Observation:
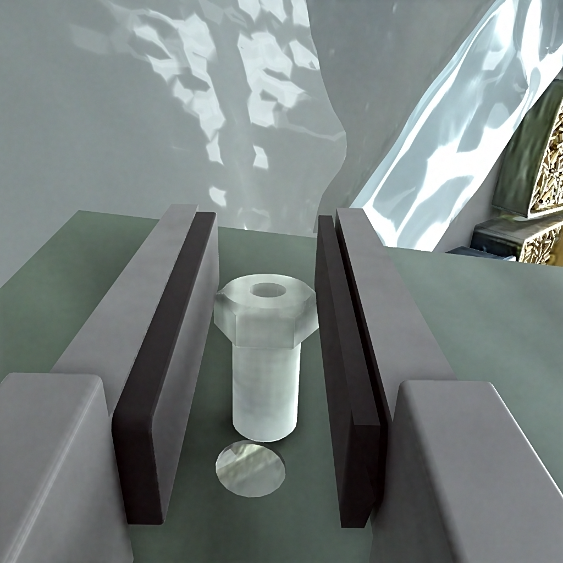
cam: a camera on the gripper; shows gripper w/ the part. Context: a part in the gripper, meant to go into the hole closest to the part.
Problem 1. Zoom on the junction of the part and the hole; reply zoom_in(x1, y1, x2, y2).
zoom_in(110, 240, 420, 550)
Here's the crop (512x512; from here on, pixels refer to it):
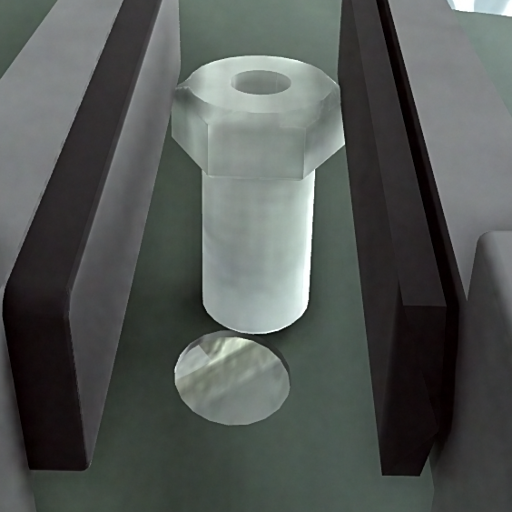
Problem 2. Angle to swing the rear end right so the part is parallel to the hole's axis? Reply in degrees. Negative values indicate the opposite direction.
5
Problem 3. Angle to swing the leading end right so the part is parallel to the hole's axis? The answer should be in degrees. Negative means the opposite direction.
-5
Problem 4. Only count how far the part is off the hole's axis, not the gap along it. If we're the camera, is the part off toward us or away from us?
away from us
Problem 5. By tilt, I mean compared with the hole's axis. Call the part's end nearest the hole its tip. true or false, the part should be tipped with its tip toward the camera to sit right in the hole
false
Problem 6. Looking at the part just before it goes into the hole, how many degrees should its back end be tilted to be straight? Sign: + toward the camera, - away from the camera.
+7°
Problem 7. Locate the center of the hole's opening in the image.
[233, 375]
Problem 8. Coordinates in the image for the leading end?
[255, 302]
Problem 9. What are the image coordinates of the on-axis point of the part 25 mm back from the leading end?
[260, 82]
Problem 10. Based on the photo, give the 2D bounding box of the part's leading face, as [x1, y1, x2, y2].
[202, 270, 308, 338]
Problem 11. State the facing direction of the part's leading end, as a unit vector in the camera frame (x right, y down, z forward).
[-0.03, 0.92, 0.38]
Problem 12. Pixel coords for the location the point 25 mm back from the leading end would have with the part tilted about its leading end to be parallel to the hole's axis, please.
[282, 99]
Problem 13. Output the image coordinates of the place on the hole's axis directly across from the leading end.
[234, 361]
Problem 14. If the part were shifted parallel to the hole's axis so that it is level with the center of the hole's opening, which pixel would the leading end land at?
[253, 316]
